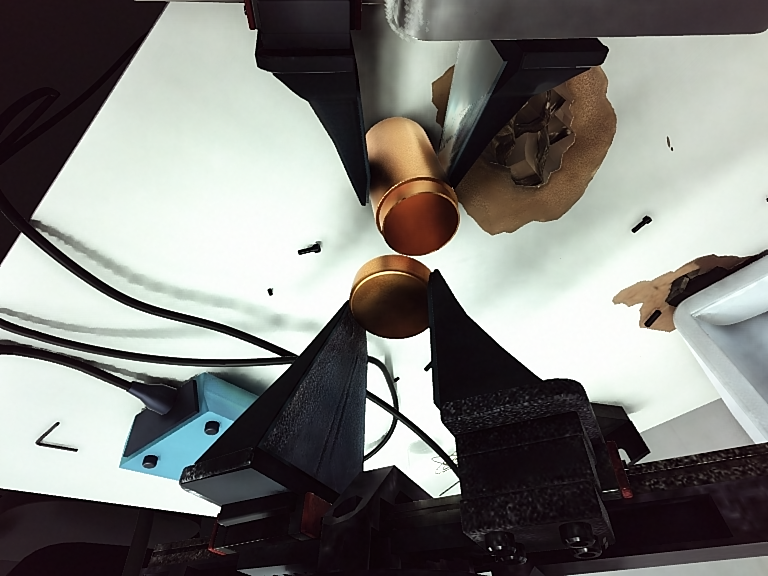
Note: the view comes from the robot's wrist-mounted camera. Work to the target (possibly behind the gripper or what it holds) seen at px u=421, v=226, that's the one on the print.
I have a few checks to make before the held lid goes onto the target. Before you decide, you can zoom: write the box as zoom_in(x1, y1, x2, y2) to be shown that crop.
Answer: zoom_in(280, 160, 490, 370)
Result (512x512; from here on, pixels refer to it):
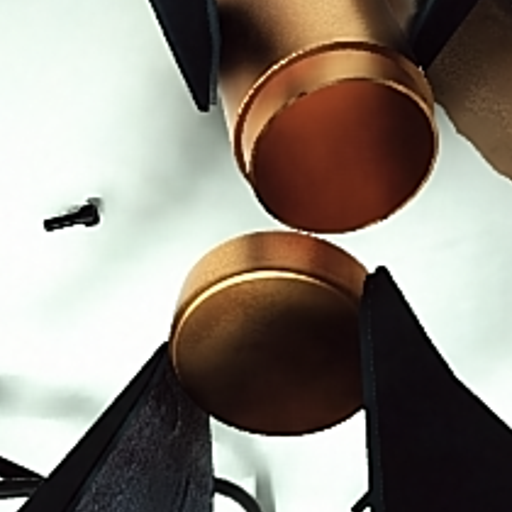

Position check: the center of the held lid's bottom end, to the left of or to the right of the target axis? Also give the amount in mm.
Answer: Left, 16.6 mm

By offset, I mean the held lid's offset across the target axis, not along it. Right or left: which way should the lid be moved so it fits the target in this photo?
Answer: right

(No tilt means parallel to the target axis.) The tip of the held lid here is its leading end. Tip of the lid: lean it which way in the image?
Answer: Left

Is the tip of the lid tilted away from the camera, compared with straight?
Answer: Yes

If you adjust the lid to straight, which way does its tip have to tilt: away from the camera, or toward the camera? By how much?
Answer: Toward the camera, 11.7 degrees

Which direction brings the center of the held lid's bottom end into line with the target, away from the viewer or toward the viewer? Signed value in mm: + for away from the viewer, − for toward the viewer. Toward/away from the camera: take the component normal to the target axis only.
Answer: -14.6

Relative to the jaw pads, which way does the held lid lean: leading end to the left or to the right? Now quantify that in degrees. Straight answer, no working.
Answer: Left, 0.2°

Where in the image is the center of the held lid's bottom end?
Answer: [281, 318]

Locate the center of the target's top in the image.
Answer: [344, 160]

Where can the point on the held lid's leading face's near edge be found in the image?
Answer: [256, 230]

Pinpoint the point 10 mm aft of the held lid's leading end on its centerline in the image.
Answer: [276, 358]

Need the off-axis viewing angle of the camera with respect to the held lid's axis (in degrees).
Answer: 37.2°

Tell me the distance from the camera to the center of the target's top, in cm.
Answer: 16.6 cm

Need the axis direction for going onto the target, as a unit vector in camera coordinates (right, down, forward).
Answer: [-0.15, -0.70, 0.70]

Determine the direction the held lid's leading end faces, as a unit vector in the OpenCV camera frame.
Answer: [0.08, -0.60, 0.80]

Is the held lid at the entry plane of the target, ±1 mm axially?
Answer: No

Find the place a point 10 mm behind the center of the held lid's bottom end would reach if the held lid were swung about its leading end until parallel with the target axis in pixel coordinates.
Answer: [292, 365]

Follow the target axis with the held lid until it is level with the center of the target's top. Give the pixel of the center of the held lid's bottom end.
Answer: [265, 255]
